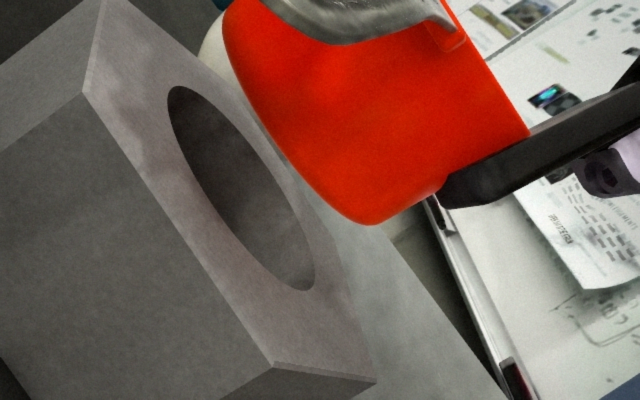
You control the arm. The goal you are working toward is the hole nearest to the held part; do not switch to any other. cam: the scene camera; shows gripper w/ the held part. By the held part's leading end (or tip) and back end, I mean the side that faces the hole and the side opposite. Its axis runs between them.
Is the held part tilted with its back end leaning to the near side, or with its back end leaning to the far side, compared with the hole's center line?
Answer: near side
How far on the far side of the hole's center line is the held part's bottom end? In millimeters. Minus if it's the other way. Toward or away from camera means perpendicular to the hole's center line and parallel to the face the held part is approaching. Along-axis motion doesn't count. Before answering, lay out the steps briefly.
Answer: Leading end at (299, 121), hole at (246, 186)
Gap along the axis ≈ 21.0 mm
Pushed straight in, it lands at (214, 179)
Its miss has a component of 22.3 px to the near side
Scale that way ≈ 1.33 px/mm
Offset = 22.3 / 1.33 = 16.8 mm
Final answer: -16.8
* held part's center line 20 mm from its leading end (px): (383, 62)
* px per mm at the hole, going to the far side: 1.2
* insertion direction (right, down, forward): [-0.82, 0.54, 0.20]
